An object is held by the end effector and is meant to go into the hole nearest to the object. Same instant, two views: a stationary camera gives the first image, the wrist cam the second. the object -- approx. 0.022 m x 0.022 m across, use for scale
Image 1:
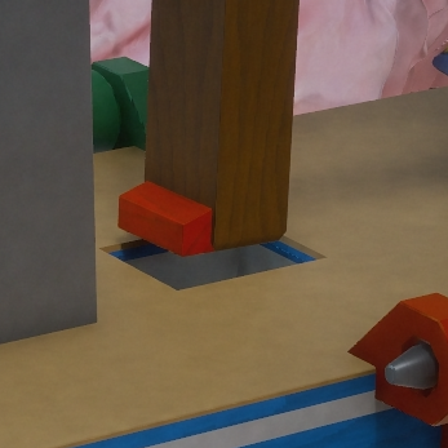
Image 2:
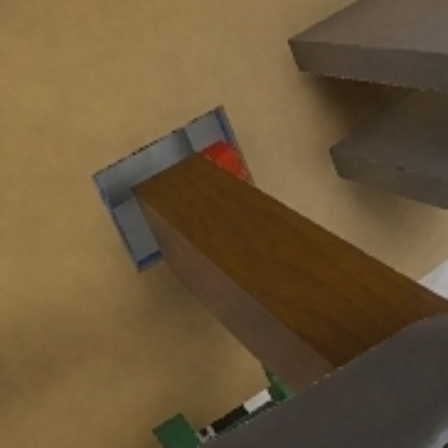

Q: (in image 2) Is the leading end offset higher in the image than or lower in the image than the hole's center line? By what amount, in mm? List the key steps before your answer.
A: Leading end at [194, 203], hole at [180, 189]
Gap along the axis ≈ 2.7 mm
Pushed straight in, it lands at [189, 200]
Its miss has a component of 11.3 px down in the image
Scale that way ≈ 4.51 px/mm
Offset = 11.3 / 4.51 = 2.5 mm
Answer: lower, 2.5 mm
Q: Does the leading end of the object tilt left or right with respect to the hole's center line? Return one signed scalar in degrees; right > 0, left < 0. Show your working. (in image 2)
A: Leading end at [194, 203]
50 mm back along its center line: [314, 294]
If it were straight, that would be at [324, 279]
The difference has a component of 8.5 px left
At about 5.5 px/mm, that's 8.5 / 5.5 = 1.5 mm
Its tail end leans asin(1.5 / 50) = 2° that way, so its leading end points right
Answer: 2
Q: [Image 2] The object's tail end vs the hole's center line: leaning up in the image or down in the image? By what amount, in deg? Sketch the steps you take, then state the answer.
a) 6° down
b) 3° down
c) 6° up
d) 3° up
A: Leading end at [194, 203]
50 mm back along its center line: [314, 294]
If it were straight, that would be at [324, 279]
The difference has a component of 12.9 px down in the image
At about 5.83 px/mm, that's 12.9 / 5.83 = 2.2 mm
Its tail end leans asin(2.2 / 50) = 3° that way, so its leading end points up in the image
Answer: b
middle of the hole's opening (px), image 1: [212, 252]
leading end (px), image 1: [199, 234]
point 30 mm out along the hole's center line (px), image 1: [217, 90]
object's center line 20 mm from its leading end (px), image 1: [204, 125]
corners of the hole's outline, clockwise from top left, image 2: [92, 175], [221, 105], [260, 200], [138, 272]
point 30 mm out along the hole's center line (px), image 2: [246, 228]
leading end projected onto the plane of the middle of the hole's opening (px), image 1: [199, 248]
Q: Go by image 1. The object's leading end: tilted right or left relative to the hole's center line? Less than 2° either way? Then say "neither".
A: neither
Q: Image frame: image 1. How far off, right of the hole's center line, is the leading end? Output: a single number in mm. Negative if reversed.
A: -2.5
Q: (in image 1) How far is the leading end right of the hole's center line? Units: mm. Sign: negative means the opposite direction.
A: -2.5
